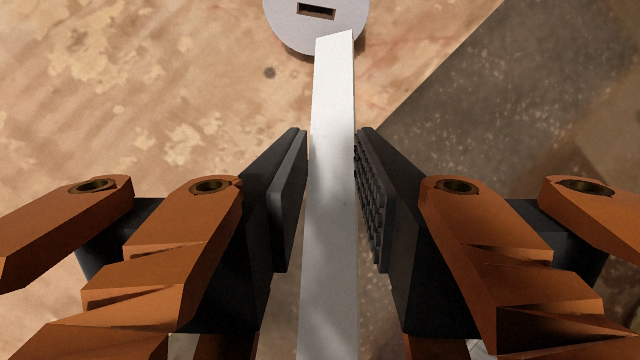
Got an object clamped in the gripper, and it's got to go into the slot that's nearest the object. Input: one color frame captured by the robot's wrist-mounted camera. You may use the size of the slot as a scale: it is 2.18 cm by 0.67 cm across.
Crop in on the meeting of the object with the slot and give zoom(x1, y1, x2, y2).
zoom(240, 0, 420, 180)
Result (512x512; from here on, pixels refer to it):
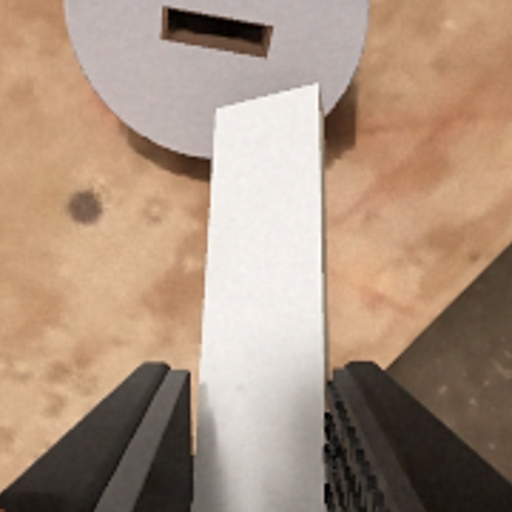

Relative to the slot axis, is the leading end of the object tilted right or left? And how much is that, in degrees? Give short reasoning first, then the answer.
Leading end at (269, 109)
50 mm back along its center line: (265, 308)
If it were straight, that would be at (263, 304)
The difference has a component of 2.8 px right
At about 5.71 px/mm, that's 2.8 / 5.71 = 0.5 mm
Its back end leans asin(0.5 / 50) = 1° that way, so its leading end points left
Answer: Left, 1°

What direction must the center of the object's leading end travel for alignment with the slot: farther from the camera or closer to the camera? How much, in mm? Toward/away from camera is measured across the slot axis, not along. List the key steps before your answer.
Leading end at (269, 109), slot at (216, 32)
Gap along the axis ≈ 26.8 mm
Pushed straight in, it lands at (272, 25)
Its miss has a component of 11.4 px closer to the camera
Scale that way ≈ 4.61 px/mm
Offset = 11.4 / 4.61 = 2.5 mm
Answer: Farther, 2.5 mm

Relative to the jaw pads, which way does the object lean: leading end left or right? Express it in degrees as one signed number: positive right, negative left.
1

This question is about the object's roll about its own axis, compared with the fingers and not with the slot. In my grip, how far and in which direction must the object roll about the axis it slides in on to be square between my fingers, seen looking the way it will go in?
15° clockwise

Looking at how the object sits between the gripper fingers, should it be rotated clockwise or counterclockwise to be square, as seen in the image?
Clockwise

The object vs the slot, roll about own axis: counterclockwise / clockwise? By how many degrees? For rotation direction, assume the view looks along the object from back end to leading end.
Counterclockwise, 26°

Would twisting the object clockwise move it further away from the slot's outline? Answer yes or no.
No
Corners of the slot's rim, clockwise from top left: (168, 8), (267, 26), (262, 56), (165, 38)
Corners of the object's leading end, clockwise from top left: (216, 109), (318, 83), (323, 109), (224, 133)
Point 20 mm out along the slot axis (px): (211, 93)
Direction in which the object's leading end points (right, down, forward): [0.04, -0.92, 0.40]
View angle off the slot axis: 33°
